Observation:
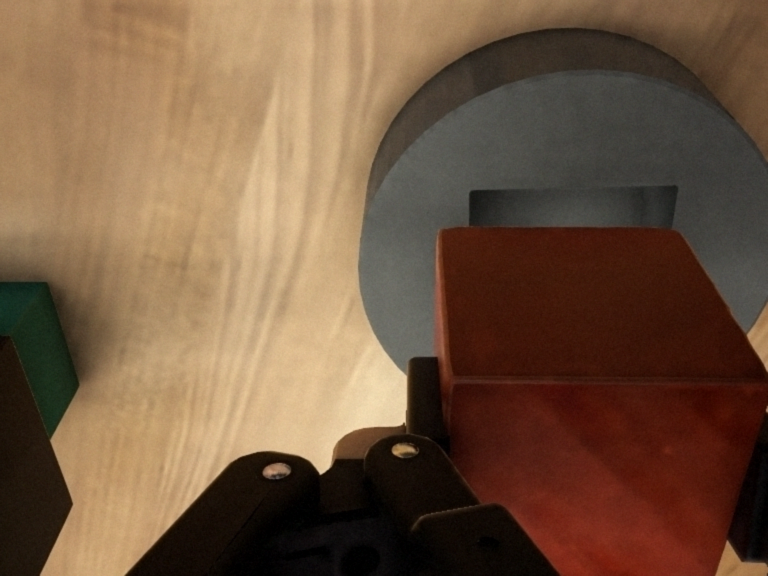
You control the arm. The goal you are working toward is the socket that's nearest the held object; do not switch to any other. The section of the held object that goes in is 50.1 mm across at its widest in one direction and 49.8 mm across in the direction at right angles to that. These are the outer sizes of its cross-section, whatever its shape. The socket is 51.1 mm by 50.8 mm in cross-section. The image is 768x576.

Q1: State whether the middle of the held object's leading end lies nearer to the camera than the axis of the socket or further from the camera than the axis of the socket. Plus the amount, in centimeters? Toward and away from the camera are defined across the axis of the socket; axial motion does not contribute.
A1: Nearer, 1.13 cm

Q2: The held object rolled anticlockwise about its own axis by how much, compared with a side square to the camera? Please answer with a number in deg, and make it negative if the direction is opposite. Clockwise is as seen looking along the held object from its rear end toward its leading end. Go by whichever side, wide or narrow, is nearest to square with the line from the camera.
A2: -16.3

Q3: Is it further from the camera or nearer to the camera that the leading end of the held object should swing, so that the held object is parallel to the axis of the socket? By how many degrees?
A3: Nearer, 1.1°

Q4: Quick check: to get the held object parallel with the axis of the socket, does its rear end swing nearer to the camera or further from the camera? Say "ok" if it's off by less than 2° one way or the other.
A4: ok

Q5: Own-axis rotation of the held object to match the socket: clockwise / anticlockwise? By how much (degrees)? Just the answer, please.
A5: Anticlockwise, 1.9°

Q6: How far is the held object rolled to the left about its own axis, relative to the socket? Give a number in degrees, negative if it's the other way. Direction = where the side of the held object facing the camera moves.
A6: -1.9

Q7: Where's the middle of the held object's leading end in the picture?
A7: (546, 324)

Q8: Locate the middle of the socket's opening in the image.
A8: (566, 275)

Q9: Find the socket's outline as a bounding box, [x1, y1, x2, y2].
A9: [467, 184, 679, 354]

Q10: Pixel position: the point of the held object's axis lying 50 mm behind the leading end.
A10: (588, 494)

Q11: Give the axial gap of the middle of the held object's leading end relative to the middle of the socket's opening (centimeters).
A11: 3.41 cm

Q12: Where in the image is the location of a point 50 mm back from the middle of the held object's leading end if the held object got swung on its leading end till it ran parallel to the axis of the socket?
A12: (585, 498)

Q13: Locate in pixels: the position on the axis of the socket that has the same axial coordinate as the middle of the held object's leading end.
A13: (588, 356)
